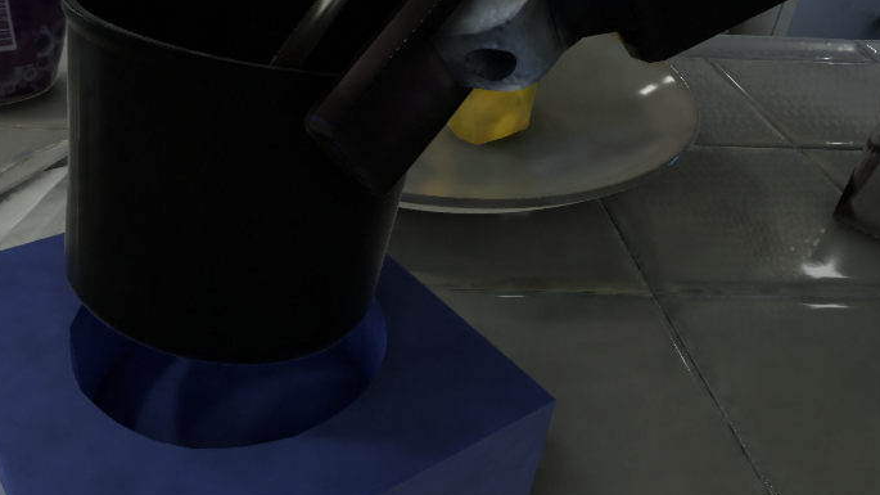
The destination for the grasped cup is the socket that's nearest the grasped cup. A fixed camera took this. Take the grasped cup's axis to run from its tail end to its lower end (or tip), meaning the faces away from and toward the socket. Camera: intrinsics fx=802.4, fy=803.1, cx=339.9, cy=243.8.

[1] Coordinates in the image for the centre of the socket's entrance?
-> [229, 325]
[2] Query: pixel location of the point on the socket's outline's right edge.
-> [384, 316]
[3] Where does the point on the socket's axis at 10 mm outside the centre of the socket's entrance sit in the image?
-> [228, 292]
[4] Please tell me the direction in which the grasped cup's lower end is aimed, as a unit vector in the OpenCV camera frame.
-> [-0.21, 0.88, 0.44]
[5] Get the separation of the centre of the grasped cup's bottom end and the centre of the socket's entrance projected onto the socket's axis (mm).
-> 8.9
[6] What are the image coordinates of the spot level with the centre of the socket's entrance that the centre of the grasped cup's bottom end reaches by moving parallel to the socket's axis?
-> [220, 312]
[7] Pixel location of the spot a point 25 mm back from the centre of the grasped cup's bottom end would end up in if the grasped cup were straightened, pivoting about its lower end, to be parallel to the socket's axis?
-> [214, 191]
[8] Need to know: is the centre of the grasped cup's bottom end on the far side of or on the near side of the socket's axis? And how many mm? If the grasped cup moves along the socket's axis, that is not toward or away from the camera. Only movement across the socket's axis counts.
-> 5.1 mm to the far side
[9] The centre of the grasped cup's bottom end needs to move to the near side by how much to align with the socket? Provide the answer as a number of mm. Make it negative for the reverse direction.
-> 5.1
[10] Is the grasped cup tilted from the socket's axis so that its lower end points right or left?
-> left
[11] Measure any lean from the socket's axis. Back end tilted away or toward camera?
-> away
